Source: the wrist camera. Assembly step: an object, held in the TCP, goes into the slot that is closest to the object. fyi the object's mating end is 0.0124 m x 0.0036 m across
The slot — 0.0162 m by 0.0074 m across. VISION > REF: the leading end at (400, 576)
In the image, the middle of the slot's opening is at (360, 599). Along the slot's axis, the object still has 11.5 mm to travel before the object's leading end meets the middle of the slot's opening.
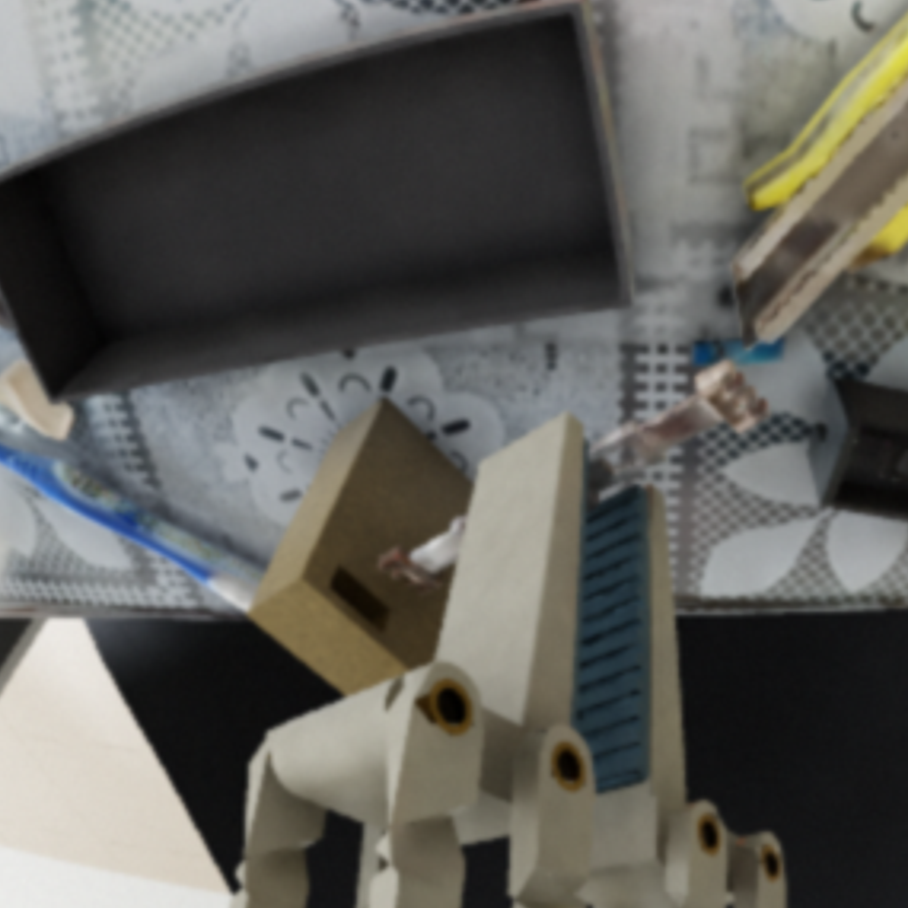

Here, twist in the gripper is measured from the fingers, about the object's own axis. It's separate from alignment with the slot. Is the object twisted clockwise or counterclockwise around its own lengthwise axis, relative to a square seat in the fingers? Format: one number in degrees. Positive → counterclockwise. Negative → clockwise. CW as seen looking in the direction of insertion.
+2

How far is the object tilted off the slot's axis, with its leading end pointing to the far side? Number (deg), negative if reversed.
+5

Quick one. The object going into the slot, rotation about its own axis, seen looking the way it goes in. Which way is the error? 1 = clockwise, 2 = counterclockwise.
2

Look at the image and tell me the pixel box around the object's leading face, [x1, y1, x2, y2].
[376, 555, 423, 596]

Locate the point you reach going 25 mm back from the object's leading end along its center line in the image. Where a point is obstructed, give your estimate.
(488, 528)

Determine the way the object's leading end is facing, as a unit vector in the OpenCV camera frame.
[-0.73, 0.37, 0.58]

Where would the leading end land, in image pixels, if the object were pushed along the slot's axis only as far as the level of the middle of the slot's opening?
(363, 598)
